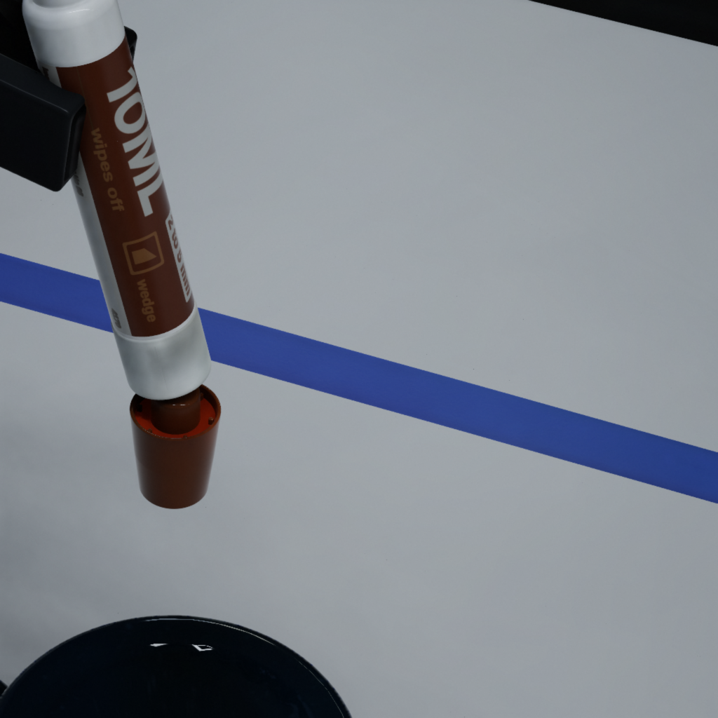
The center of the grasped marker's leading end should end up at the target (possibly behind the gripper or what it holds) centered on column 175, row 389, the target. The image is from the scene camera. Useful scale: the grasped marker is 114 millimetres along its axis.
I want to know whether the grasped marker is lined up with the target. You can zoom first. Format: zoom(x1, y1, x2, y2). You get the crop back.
zoom(60, 230, 280, 450)
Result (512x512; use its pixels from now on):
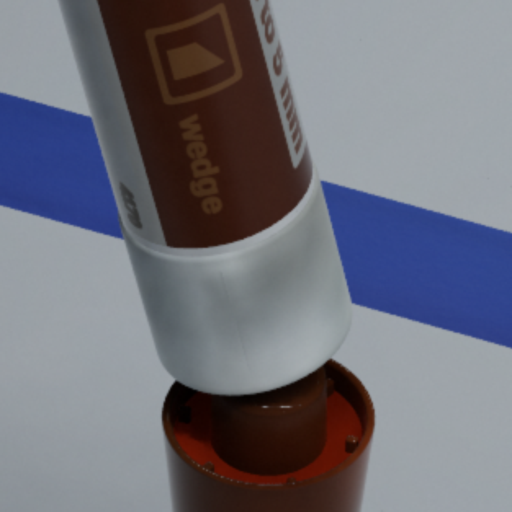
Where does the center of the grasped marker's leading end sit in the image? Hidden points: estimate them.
[255, 330]
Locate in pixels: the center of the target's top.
[269, 371]
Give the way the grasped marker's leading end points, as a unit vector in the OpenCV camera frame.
[0.16, 0.76, 0.63]
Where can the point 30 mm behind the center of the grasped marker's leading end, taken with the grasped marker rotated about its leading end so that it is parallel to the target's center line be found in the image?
[260, 72]
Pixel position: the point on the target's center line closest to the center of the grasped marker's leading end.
[270, 354]
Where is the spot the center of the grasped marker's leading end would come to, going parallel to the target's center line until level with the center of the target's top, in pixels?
[254, 347]
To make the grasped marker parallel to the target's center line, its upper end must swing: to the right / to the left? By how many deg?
Right, 12.7°
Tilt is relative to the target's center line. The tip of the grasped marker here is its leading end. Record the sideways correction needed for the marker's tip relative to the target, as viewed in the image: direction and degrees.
Left, 12.7°
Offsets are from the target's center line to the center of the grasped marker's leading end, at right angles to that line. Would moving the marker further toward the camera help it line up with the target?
Yes
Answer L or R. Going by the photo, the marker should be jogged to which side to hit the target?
R
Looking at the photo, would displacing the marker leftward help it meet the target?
No
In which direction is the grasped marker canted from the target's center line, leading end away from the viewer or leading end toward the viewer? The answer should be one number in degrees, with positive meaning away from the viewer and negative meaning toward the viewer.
-2.8
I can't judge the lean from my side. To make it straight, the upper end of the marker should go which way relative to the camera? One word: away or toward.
toward
